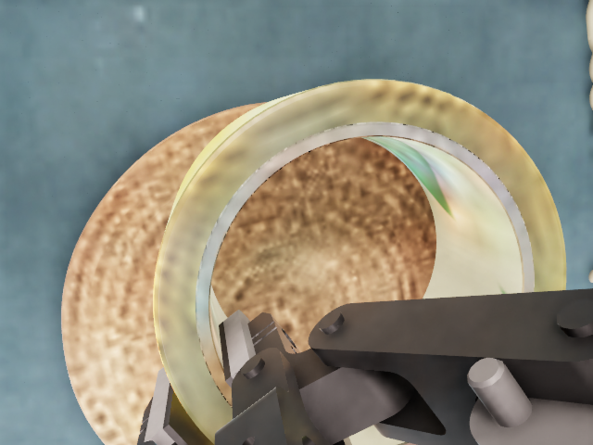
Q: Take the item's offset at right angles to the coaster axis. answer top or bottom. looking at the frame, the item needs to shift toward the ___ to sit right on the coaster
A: bottom
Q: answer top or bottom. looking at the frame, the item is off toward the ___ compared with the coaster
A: top
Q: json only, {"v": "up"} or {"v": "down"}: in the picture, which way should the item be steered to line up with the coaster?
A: {"v": "down"}
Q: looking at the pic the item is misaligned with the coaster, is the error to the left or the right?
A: to the right
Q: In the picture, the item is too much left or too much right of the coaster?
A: Too much right
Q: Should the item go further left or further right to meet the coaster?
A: left
